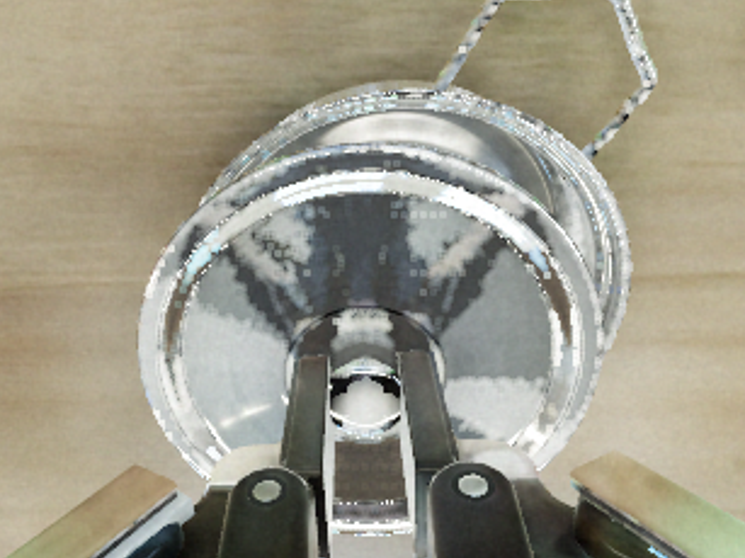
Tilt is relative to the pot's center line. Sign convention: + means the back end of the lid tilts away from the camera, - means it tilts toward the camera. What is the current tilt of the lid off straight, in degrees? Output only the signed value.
-6.7

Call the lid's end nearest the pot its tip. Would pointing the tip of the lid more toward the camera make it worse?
No

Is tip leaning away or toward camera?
away

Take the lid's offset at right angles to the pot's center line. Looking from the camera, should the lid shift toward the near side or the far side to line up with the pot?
Near side

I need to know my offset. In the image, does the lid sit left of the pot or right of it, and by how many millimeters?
Left of it, 8.0 mm

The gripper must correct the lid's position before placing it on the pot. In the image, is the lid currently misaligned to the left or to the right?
To the left

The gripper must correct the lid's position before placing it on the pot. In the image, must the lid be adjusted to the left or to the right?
To the right
